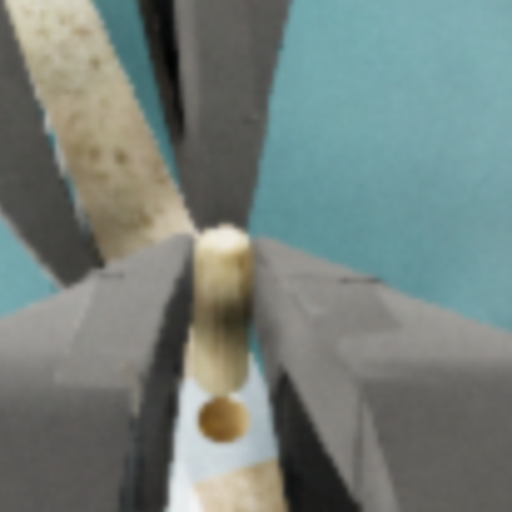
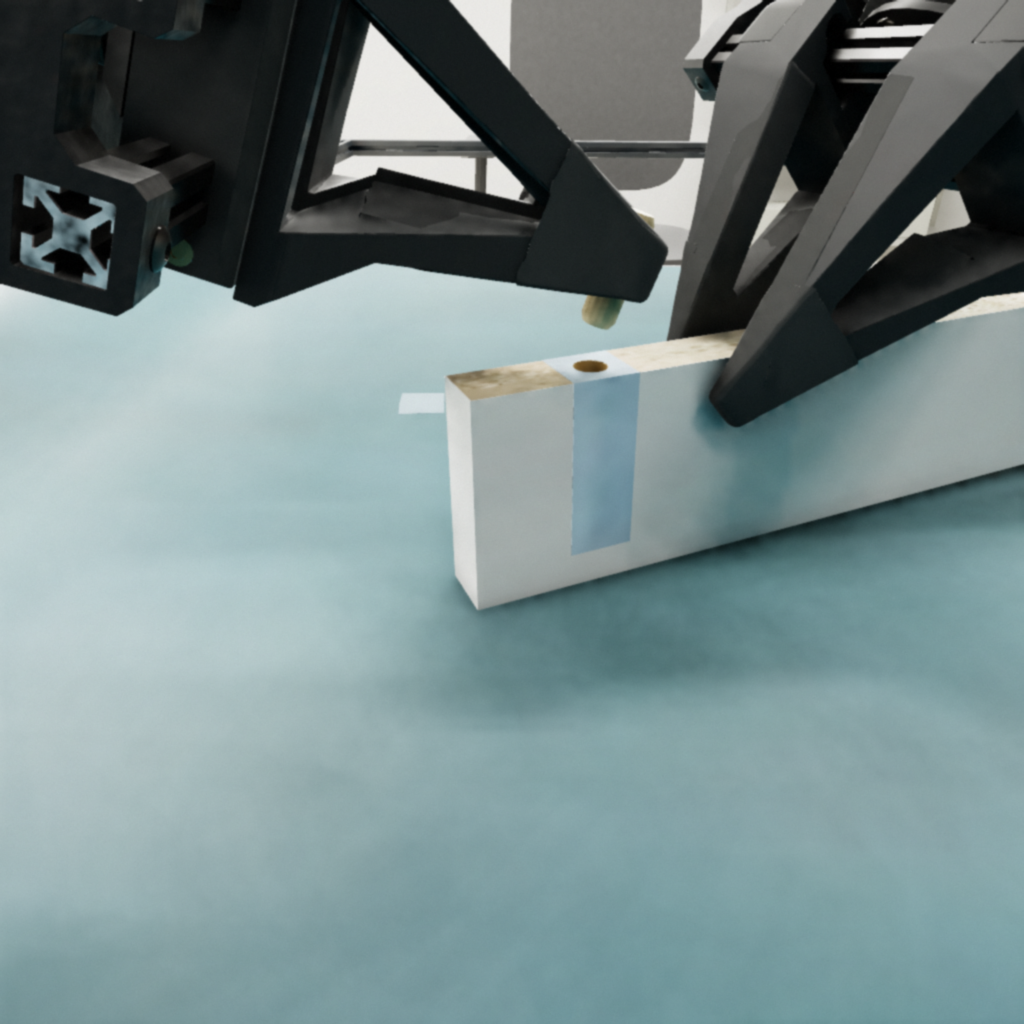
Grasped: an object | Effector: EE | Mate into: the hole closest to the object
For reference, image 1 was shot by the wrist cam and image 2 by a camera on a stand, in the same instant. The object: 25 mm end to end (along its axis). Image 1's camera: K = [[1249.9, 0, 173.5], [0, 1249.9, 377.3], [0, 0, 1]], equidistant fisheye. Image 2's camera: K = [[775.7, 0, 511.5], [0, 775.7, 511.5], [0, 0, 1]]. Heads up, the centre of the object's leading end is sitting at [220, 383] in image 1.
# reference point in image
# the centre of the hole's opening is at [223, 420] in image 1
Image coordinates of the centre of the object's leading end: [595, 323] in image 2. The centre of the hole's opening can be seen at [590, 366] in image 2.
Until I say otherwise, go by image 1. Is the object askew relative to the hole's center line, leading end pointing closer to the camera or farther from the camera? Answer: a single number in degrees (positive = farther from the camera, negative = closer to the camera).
-18
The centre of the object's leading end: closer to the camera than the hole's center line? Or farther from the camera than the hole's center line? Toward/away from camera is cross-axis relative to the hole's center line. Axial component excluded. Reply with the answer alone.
Farther
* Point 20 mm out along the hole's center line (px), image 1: [225, 349]
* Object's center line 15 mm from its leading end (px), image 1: [222, 299]
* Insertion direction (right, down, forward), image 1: [0.02, 0.51, 0.86]
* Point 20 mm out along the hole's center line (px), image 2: [595, 277]
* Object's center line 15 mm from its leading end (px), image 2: [621, 257]
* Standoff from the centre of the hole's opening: 9.7 mm
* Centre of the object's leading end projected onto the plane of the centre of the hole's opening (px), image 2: [593, 365]
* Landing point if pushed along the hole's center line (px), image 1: [219, 415]
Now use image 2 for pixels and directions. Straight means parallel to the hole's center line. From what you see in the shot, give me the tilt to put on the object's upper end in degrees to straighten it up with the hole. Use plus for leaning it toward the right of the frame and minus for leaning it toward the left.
-18°
